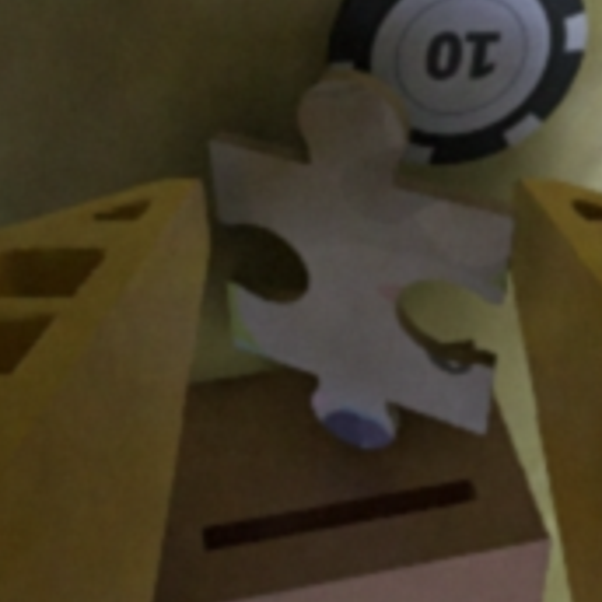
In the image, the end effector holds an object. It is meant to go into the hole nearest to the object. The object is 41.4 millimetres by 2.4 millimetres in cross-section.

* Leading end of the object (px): (355,436)
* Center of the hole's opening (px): (341,513)
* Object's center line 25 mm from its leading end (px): (354,334)
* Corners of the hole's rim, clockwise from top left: (201,527), (472,478), (479,500), (200,552)
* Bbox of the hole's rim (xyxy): [200, 478, 479, 552]
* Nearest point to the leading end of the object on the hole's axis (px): (341,503)
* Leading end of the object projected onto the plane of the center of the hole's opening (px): (355,446)
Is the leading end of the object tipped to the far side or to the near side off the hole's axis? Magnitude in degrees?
3° to the far side
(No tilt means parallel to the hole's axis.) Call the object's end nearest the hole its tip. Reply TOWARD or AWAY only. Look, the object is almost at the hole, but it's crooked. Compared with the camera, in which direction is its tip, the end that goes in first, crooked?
AWAY
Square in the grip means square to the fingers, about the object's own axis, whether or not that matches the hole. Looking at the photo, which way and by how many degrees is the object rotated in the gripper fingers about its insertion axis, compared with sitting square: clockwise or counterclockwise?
clockwise, 22°
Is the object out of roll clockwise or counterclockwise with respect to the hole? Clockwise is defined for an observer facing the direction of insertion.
Clockwise
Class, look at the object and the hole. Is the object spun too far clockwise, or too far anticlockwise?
clockwise
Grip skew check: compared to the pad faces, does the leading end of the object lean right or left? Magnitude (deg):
1° right
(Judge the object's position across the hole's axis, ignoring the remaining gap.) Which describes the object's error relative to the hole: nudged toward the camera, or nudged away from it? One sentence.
It's nudged away from the camera.
